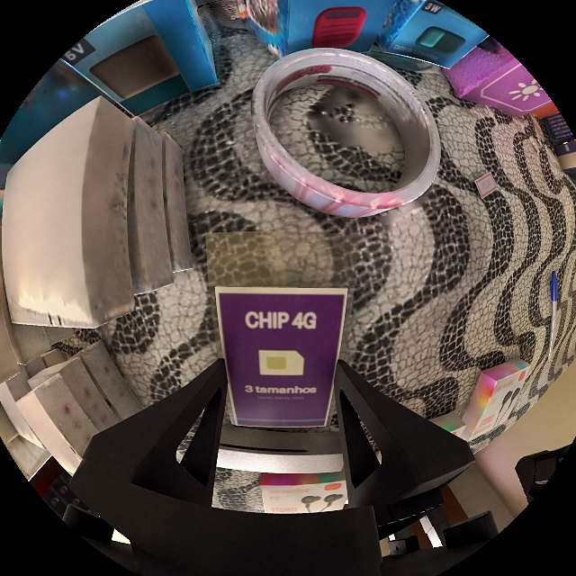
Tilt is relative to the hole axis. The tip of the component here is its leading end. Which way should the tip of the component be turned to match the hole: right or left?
Left

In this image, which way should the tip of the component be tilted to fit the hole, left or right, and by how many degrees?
Left, 3.3 degrees

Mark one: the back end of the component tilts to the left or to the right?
left

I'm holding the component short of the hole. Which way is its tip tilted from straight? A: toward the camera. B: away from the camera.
B

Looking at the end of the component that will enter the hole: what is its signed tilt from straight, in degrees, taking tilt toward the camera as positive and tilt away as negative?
-8.0°

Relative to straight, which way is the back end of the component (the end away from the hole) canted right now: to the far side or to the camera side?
Camera side

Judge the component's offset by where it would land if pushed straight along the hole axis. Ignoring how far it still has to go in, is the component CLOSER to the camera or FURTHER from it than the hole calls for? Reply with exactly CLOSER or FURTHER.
FURTHER

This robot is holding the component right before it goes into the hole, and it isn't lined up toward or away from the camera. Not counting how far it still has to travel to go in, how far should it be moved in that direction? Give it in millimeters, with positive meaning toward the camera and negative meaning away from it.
+3.5 mm

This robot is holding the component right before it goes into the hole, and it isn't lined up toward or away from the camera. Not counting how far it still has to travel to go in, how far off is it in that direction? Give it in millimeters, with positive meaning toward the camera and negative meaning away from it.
-3.5 mm

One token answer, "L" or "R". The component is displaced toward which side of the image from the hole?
R

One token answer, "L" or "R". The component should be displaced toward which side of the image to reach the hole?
L
